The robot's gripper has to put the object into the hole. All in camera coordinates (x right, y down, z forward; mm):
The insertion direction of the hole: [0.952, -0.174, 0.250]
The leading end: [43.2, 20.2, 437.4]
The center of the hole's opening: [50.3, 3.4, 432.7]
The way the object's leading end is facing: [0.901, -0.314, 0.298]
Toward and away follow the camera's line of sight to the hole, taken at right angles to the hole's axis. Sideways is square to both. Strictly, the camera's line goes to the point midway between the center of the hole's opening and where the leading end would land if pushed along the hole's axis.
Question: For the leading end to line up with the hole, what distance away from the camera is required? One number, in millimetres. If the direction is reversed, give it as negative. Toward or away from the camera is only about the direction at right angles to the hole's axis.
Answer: -8
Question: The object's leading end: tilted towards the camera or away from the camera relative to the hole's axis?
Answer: Away
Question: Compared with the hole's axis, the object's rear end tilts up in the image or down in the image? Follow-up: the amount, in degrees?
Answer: Down, 9°
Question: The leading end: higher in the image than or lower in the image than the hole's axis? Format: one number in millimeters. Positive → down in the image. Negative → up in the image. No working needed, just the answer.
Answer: 15
